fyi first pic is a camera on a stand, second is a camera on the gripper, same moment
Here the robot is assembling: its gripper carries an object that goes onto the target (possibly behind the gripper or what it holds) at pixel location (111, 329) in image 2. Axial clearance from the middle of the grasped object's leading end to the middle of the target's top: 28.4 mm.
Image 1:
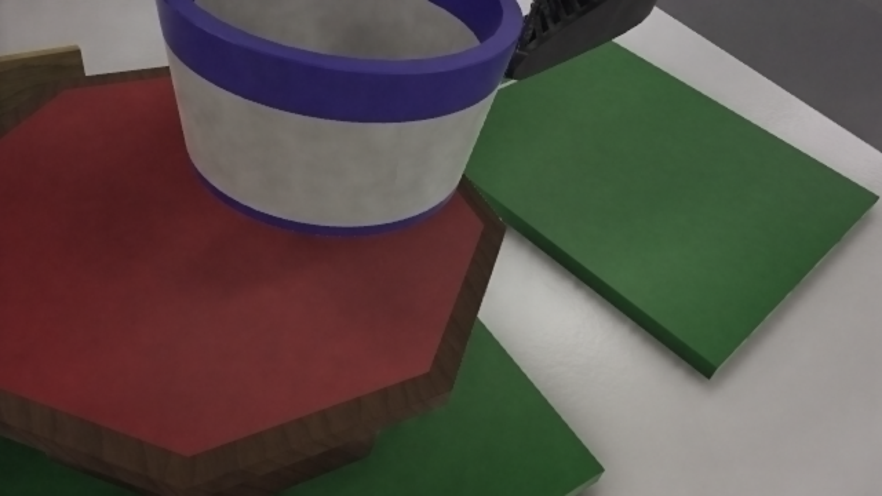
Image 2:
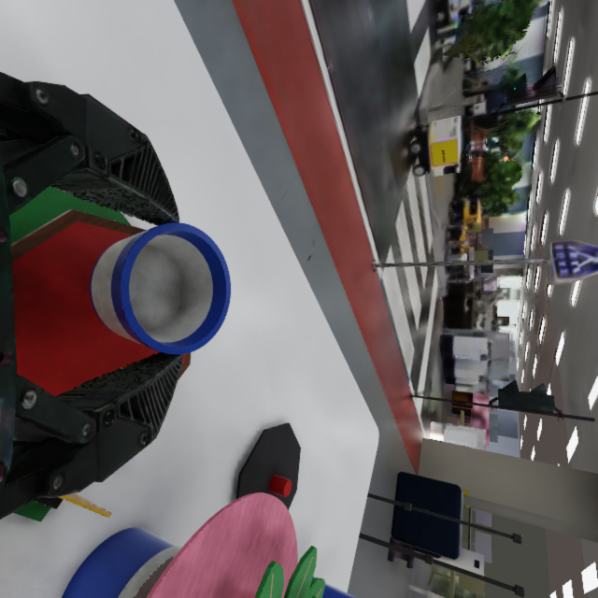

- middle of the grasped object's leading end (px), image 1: (328,150)
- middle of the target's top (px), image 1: (223,212)
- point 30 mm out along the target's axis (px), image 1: (218,113)
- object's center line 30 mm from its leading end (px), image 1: (341,22)
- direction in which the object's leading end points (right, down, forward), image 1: [-0.18, 0.75, 0.64]
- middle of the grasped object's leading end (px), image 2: (142,288)
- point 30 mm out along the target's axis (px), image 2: (142,332)
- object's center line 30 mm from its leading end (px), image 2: (174,288)
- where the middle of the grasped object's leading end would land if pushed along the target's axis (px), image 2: (112,288)
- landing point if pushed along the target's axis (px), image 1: (321,241)

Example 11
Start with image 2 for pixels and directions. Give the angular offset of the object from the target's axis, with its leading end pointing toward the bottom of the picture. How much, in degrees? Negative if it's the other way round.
0

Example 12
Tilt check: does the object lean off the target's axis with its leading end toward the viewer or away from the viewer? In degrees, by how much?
away, 4 degrees

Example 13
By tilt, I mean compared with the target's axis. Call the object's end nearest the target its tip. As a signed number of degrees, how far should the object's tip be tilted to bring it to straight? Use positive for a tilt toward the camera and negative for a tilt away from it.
+4°
